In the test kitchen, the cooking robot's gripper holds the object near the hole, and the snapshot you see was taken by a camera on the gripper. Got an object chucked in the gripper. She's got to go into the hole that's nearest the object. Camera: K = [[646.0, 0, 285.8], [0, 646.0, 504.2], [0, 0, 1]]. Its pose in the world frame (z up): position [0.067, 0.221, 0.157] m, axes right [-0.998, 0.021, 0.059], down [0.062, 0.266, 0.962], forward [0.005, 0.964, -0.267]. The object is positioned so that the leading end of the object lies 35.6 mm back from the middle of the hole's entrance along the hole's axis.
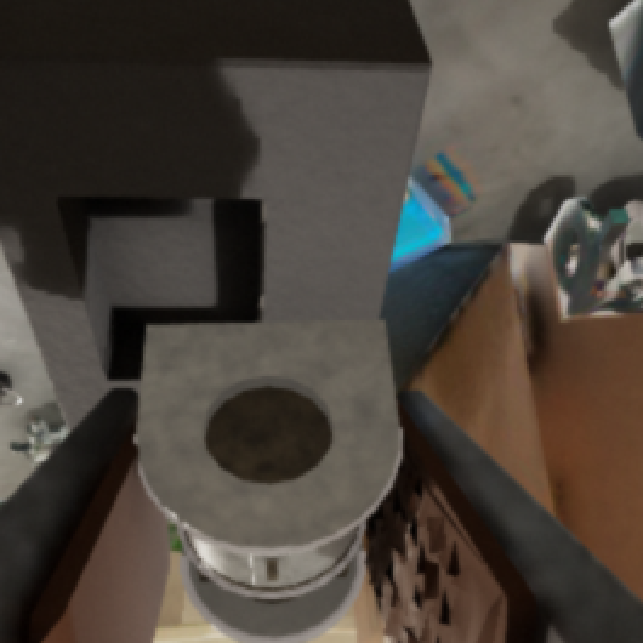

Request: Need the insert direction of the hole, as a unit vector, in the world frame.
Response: [0.00, 0.30, -0.95]
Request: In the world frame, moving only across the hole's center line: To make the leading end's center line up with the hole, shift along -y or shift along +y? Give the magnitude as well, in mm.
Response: 7.7 mm +y
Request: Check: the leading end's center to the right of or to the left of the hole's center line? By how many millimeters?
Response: 15.4 mm right
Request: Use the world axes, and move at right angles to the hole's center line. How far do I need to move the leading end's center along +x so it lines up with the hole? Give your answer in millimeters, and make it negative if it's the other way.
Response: +16.7
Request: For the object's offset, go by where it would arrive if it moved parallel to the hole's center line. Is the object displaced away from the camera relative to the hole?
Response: No
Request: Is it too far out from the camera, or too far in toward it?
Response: Too far in toward the camera, 10.3 mm.
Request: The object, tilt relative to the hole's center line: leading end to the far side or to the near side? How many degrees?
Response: 5° to the near side
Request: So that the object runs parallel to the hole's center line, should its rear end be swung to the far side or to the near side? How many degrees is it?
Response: 5° to the near side
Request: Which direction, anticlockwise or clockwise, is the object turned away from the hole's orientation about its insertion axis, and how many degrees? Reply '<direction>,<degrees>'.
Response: anticlockwise,3
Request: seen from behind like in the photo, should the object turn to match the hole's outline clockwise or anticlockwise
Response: clockwise
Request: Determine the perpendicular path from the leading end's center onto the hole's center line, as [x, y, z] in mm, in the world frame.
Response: [16.7, 7.7, 2.4]
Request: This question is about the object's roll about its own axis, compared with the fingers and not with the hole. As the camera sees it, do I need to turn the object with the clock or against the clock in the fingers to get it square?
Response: with
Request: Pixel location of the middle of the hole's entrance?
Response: [174, 301]
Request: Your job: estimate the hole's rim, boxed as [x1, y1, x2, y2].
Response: [55, 196, 266, 380]
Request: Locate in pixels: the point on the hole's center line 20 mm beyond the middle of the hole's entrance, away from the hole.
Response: [169, 381]
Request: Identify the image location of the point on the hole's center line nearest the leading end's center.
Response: [164, 456]
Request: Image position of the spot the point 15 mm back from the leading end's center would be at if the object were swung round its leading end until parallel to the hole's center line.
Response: [273, 501]
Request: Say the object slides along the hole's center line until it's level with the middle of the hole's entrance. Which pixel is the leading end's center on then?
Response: [261, 257]
